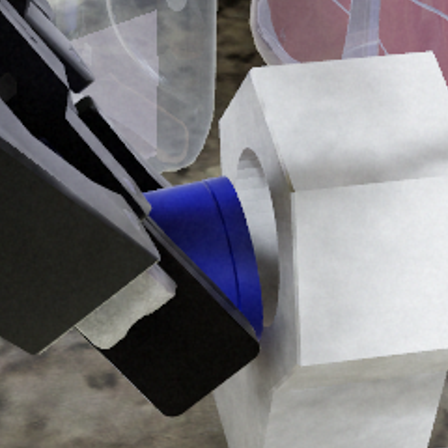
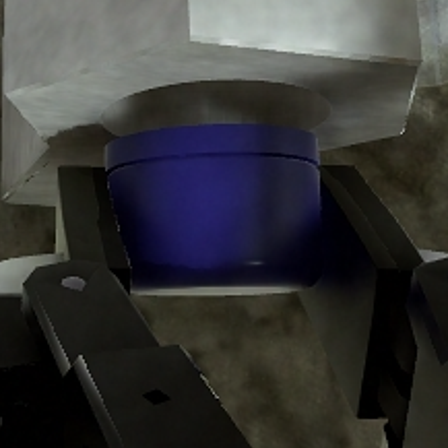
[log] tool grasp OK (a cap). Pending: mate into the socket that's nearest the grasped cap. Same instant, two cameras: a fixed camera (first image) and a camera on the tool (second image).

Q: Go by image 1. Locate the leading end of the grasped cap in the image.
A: [240, 259]
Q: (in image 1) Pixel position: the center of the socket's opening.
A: [256, 237]
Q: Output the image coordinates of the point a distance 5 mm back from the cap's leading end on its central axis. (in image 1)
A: [214, 264]
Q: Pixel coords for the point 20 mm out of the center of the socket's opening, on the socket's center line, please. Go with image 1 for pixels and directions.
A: [150, 249]
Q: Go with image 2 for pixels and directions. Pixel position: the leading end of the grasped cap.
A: [209, 145]
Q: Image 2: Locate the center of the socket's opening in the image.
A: [214, 117]
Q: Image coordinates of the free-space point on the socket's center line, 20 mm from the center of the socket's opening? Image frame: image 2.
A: [219, 250]
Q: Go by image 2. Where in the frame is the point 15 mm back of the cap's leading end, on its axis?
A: [213, 244]
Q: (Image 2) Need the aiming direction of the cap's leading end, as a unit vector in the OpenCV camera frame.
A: [-0.01, -0.98, 0.19]
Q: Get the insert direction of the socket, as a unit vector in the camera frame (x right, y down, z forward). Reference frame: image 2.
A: [0.01, -0.96, 0.28]
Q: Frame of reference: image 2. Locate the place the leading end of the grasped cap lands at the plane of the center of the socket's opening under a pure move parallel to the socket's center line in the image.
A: [208, 126]
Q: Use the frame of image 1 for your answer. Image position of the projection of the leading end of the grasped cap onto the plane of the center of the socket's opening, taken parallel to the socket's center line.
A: [256, 257]
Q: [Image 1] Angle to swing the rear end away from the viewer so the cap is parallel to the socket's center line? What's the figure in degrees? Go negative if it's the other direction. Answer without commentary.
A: -2
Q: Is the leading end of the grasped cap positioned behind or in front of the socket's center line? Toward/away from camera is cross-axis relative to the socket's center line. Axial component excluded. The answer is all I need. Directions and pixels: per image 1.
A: Behind
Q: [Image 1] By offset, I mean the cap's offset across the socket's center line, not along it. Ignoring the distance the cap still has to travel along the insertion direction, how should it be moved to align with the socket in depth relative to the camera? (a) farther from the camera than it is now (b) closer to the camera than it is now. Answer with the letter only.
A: b
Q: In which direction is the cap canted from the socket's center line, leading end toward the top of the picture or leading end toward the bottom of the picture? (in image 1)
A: Up
